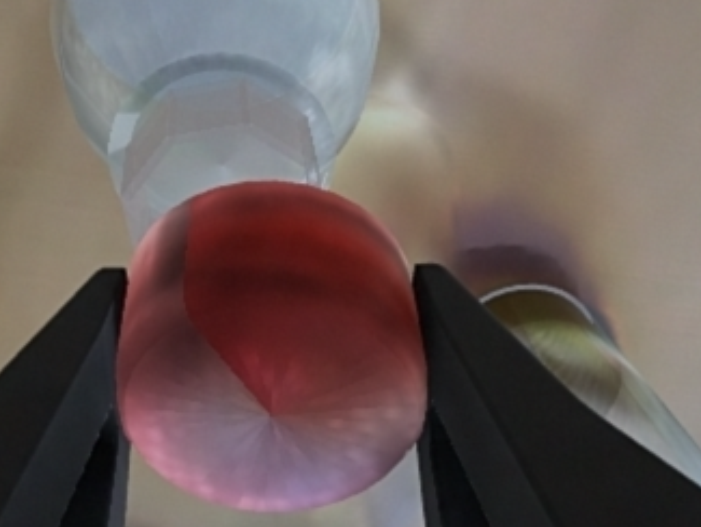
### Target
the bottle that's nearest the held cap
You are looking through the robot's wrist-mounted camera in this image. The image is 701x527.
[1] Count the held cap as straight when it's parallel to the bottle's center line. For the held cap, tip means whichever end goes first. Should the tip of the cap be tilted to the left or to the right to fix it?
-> The tip should be tilted to the left.

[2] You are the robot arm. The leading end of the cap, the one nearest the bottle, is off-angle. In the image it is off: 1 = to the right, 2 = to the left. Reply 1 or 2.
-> 1

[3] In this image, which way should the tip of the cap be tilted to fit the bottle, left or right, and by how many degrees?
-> Left, 4 degrees

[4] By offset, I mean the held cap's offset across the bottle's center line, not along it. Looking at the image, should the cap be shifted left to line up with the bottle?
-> Yes

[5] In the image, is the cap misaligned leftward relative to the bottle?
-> No

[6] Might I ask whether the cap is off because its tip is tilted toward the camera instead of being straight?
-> Yes

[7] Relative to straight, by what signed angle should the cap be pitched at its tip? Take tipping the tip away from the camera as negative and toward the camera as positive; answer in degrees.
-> -6°

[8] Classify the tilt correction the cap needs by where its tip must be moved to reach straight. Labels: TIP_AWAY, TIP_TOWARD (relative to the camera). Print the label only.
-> TIP_AWAY
